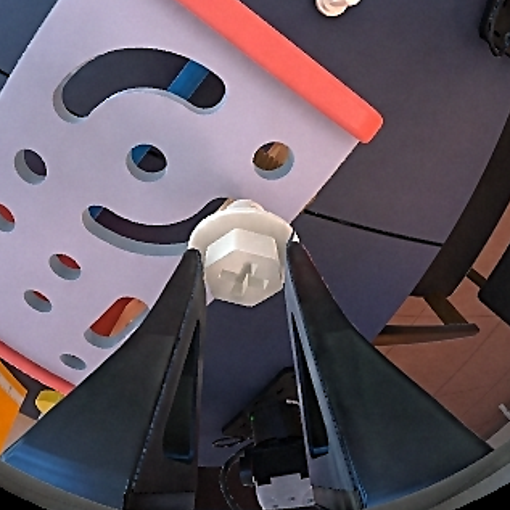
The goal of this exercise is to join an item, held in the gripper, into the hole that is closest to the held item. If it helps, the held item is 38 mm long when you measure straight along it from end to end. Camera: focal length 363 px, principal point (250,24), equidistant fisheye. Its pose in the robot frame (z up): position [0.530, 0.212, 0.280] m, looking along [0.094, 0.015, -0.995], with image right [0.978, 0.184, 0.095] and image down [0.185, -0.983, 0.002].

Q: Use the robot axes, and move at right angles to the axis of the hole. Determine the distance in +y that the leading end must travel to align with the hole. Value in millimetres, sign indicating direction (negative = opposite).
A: 18

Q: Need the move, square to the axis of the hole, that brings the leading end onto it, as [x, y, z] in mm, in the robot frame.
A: [8.6, 18.5, 0.0]

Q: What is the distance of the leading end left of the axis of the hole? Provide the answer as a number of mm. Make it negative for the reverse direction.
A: 15

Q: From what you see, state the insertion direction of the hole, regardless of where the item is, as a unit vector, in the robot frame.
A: [0.00, 0.00, -1.00]

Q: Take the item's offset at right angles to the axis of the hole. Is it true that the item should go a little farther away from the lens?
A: No

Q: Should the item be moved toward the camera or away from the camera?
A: toward the camera

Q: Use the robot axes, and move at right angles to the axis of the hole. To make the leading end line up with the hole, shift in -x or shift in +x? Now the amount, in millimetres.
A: +x, 9 mm

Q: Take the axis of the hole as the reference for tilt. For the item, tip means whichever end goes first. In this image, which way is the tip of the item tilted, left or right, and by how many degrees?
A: Right, 5 degrees

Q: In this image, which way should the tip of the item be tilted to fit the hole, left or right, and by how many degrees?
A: Left, 5 degrees
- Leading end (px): (243,213)
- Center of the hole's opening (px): (273,161)
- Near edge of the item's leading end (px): (239,198)
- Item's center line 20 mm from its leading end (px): (242,244)
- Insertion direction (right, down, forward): [-0.10, 0.00, 1.00]
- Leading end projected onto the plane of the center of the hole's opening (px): (241,201)
